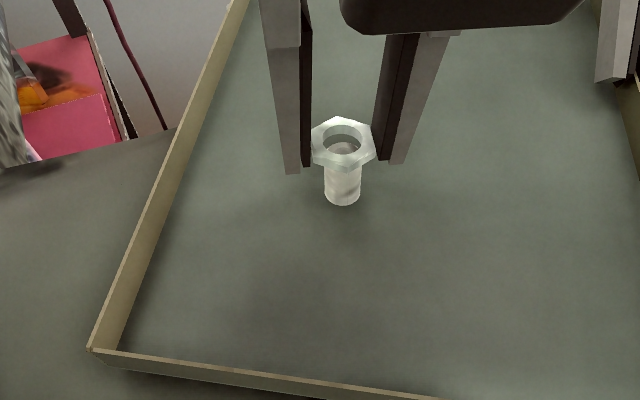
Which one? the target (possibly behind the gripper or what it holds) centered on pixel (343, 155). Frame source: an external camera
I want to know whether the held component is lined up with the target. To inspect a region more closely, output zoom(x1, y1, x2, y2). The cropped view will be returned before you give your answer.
zoom(300, 100, 400, 200)
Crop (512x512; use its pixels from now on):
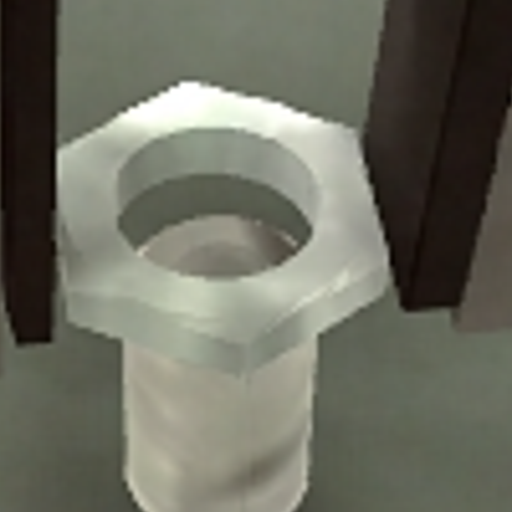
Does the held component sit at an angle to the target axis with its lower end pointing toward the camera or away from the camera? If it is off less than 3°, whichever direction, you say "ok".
ok
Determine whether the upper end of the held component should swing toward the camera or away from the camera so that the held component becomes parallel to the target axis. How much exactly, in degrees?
2° toward
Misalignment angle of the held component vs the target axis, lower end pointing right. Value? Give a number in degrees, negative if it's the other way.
-2
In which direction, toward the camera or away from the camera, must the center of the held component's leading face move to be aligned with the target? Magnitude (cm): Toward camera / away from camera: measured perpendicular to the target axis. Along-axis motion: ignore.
0.09 cm toward
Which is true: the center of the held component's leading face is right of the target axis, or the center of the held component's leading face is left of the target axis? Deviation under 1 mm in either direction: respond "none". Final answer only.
none
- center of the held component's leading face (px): (213, 246)
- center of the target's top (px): (222, 282)
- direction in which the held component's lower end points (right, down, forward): [-0.01, 0.60, 0.80]
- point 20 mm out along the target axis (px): (228, 14)
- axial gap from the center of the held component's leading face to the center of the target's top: 0.19 cm
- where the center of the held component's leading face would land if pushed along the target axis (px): (212, 269)
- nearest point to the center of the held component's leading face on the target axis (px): (222, 259)
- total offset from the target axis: 0.10 cm
